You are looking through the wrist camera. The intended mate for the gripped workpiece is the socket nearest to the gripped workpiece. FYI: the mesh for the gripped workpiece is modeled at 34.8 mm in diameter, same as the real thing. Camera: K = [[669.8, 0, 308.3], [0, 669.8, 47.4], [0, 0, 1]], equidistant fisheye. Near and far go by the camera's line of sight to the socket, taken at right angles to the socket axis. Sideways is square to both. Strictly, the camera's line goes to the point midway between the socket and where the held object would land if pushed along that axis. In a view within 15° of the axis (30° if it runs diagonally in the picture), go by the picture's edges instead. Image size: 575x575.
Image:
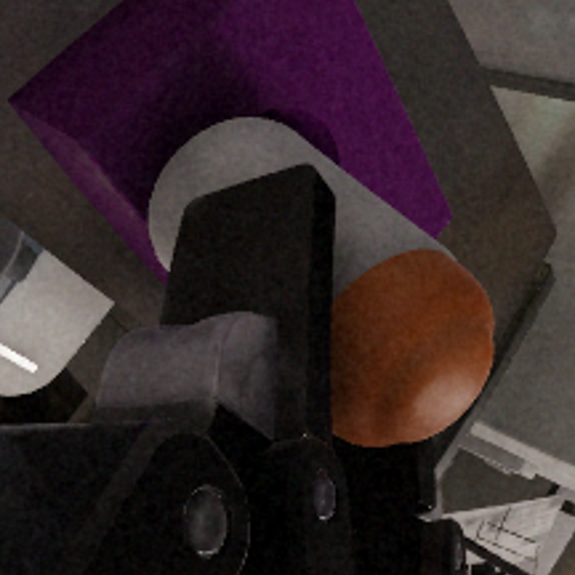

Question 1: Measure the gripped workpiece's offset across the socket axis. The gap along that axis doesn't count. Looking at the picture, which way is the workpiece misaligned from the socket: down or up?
Down

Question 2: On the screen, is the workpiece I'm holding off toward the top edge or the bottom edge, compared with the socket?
bottom

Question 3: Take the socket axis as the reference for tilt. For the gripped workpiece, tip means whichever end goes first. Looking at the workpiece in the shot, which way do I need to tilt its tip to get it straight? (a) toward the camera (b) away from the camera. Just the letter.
a

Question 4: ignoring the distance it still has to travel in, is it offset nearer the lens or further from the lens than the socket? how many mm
nearer the lens, 14 mm

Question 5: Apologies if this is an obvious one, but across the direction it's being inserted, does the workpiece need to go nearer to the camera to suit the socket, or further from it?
further

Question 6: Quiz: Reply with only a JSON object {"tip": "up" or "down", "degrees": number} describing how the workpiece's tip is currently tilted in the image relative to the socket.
{"tip": "up", "degrees": 12}

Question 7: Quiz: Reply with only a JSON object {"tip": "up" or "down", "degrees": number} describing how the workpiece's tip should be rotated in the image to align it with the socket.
{"tip": "down", "degrees": 12}

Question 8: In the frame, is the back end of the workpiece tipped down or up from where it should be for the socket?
down
